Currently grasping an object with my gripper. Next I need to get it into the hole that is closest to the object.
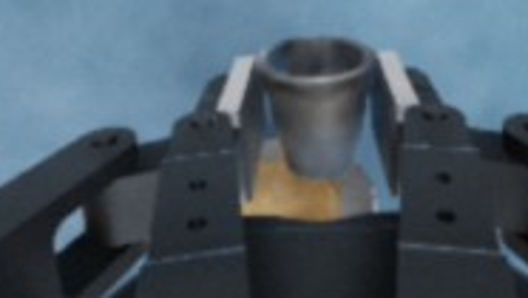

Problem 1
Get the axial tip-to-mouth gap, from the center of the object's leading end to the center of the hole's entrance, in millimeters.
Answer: 2.5 mm
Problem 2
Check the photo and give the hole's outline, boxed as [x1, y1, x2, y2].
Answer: [226, 161, 333, 242]
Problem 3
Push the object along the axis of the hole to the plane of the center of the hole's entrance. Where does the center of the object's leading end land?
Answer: (320, 167)
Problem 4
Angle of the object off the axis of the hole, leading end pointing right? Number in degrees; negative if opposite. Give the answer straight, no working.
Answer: -1
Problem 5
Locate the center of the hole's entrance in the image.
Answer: (280, 198)
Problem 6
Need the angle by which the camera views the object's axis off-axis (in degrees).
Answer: 57°
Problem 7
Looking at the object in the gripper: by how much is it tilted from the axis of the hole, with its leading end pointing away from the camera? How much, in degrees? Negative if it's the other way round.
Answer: -8
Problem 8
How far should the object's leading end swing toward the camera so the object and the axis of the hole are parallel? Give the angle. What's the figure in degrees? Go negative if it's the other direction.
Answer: -8
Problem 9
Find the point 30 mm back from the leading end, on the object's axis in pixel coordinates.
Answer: (315, 60)
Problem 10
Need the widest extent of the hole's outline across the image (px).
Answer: 107 px
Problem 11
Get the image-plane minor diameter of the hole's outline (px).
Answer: 80 px
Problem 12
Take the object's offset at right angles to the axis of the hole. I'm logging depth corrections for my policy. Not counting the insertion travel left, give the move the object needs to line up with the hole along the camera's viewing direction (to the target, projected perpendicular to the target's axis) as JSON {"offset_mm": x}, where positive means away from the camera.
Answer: {"offset_mm": -10.4}
